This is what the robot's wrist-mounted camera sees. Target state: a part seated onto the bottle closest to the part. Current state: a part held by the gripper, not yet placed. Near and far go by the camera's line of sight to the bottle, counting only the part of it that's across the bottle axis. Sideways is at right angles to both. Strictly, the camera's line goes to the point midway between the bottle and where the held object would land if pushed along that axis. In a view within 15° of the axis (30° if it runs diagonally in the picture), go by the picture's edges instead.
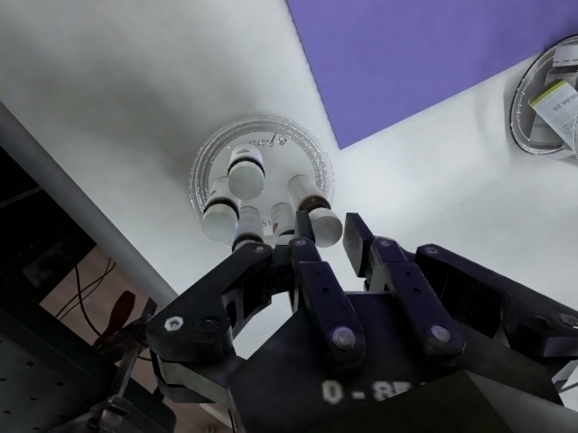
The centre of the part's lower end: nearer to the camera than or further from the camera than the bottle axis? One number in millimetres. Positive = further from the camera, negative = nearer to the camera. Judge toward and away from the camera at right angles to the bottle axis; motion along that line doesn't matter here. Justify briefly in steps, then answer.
Leading end at (320, 222), bottle at (317, 217)
Gap along the axis ≈ 12.4 mm
Pushed straight on, it lands at (316, 215)
Its miss has a component of 3.0 px nearer to the camera
Scale that way ≈ 1.34 px/mm
Offset = 3.0 / 1.34 = 2.2 mm
So: -2.2
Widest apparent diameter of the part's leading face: 33 px
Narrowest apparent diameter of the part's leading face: 29 px
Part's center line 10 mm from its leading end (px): (324, 229)
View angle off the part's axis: 28°
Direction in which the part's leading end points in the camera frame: [-0.12, -0.43, 0.90]
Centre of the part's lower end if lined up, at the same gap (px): (322, 225)
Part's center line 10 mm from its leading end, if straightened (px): (324, 229)
